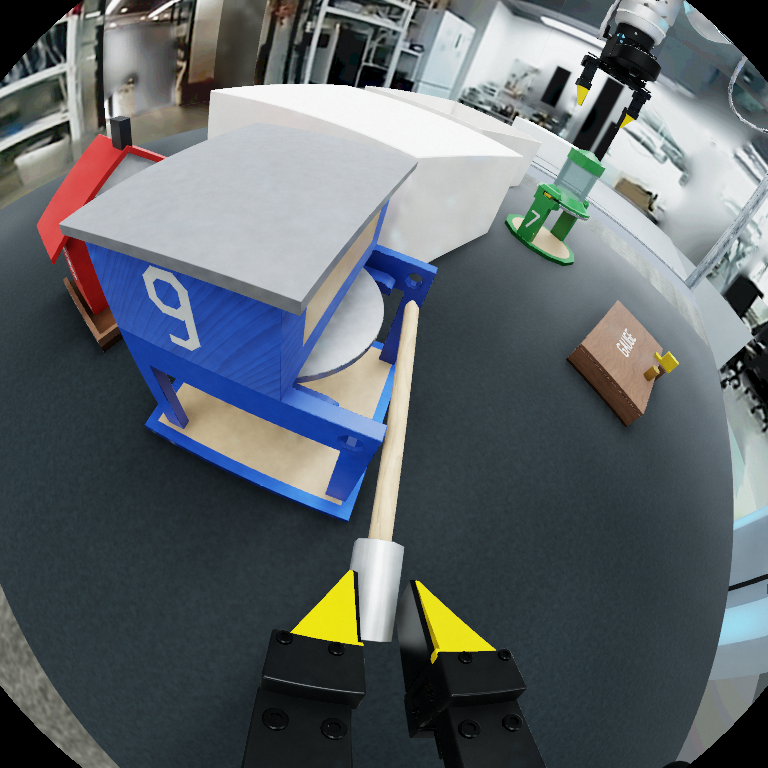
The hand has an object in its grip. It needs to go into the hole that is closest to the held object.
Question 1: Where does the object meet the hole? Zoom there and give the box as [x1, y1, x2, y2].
[370, 250, 470, 350]
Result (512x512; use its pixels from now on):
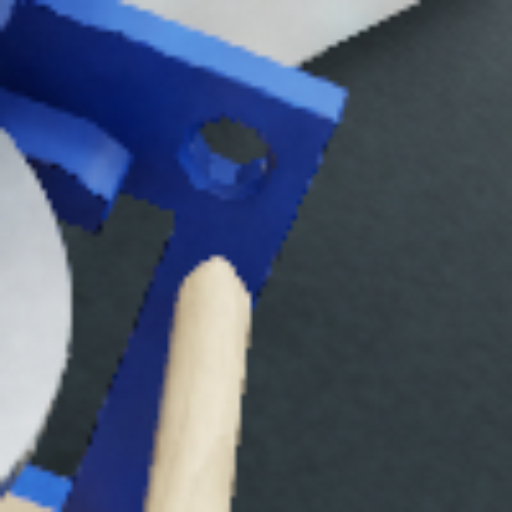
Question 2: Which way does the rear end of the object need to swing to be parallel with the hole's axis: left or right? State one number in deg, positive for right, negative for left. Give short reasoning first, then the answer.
Leading end at [217, 269]
30 mm back along its center line: [195, 439]
If it were straight, that would be at [155, 436]
The difference has a component of 38.4 px right
At about 9.48 px/mm, that's 38.4 / 9.48 = 4.1 mm
Its rear end leans asin(4.1 / 30) = 8° that way, so its leading end points left
Answer: -8
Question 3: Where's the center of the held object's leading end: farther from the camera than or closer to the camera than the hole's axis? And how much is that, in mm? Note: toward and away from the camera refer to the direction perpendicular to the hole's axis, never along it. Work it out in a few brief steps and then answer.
Leading end at [217, 269], hole at [227, 157]
Gap along the axis ≈ 19.0 mm
Pushed straight in, it lands at [249, 181]
Its miss has a component of 14.2 px farther from the camera
Scale that way ≈ 6.38 px/mm
Offset = 14.2 / 6.38 = 2.2 mm
Answer: Farther, 2.2 mm
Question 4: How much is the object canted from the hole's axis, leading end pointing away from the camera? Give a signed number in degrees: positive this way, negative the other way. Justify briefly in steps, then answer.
Leading end at [217, 269]
30 mm back along its center line: [195, 439]
If it were straight, that would be at [155, 436]
The difference has a component of 9.4 px closer to the camera
At about 6.71 px/mm, that's 9.4 / 6.71 = 1.4 mm
Its rear end leans asin(1.4 / 30) = 3° that way, so its leading end points farther from the camera
Answer: +3
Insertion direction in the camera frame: [0.28, -0.76, 0.59]
